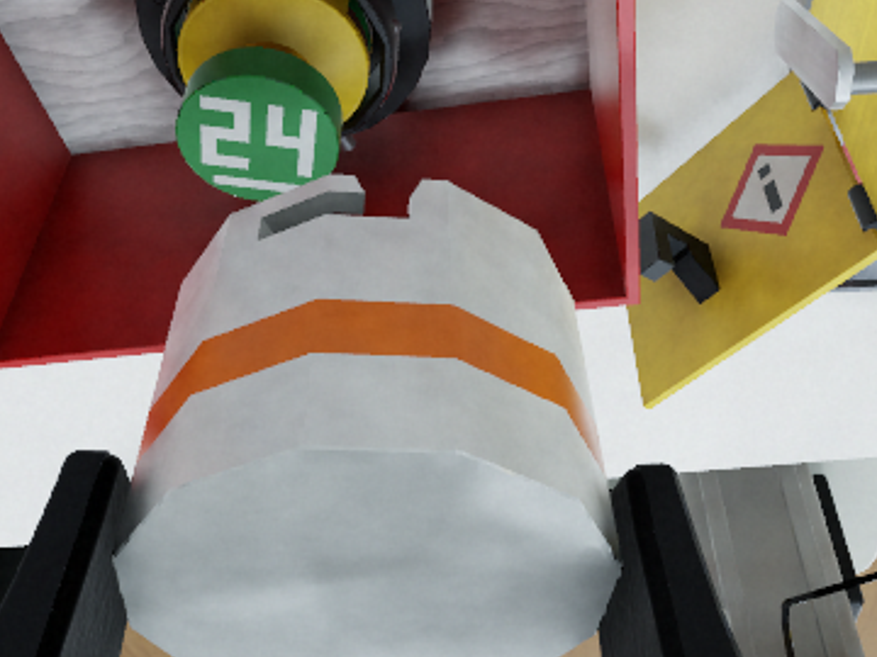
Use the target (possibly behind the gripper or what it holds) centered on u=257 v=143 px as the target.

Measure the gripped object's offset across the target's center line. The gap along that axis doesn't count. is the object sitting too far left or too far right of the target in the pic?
too far right
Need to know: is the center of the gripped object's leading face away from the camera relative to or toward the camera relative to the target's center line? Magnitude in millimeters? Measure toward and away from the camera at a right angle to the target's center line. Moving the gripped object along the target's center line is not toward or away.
9.1 mm toward
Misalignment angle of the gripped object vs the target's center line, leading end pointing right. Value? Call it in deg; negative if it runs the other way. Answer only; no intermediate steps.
-1
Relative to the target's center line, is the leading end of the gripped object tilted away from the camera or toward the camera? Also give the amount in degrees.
5° away
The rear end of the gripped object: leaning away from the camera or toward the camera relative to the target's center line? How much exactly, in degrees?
5° toward
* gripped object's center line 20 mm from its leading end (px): (375, 423)
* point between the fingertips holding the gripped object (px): (374, 497)
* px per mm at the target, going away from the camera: 3.7
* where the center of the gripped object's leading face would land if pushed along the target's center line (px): (391, 128)
